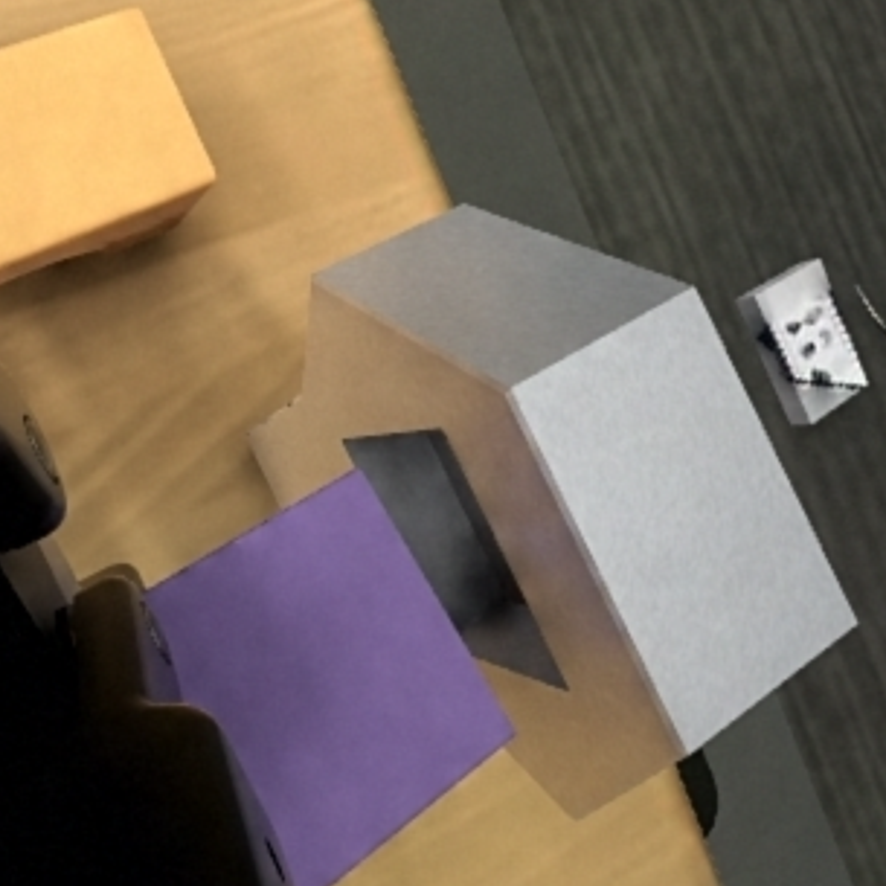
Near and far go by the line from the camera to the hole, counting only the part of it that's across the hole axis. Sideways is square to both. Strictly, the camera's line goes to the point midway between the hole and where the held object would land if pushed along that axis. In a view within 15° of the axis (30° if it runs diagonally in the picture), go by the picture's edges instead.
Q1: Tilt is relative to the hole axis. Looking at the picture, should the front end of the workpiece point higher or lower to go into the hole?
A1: lower
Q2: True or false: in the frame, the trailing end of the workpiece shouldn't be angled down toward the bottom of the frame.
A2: True
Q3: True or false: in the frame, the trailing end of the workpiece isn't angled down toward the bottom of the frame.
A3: False
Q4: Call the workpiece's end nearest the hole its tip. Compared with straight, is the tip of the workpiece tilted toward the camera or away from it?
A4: The tip is tilted 6.7° away from the camera.
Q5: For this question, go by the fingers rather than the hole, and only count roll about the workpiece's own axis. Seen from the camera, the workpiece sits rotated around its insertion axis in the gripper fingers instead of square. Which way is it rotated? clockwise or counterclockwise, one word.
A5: counterclockwise
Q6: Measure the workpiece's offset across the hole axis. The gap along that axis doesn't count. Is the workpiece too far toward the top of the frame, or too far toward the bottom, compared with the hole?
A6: Too far toward the bottom
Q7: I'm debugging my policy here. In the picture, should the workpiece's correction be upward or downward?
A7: Upward
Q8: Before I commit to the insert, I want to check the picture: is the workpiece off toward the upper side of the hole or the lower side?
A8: It's off toward the lower side in the picture.
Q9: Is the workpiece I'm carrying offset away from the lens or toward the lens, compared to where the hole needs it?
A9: It's offset toward the lens.
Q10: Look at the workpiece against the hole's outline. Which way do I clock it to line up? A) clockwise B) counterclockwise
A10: A
